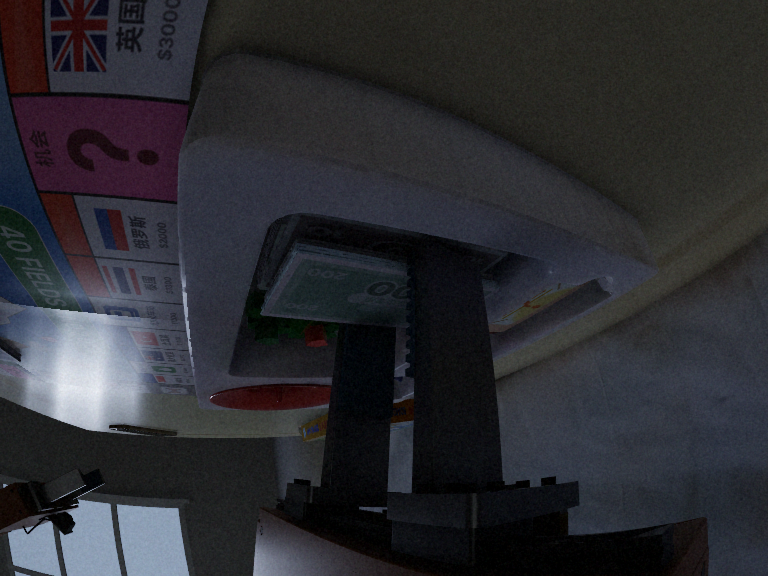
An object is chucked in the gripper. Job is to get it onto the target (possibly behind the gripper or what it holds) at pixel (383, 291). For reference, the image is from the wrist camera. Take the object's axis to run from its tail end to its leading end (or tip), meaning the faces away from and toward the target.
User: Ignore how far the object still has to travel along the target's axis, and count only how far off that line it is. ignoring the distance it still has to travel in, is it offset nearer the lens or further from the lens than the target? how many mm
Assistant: nearer the lens, 3.4 mm
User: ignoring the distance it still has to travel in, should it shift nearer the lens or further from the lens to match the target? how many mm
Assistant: further from the lens, 3.4 mm
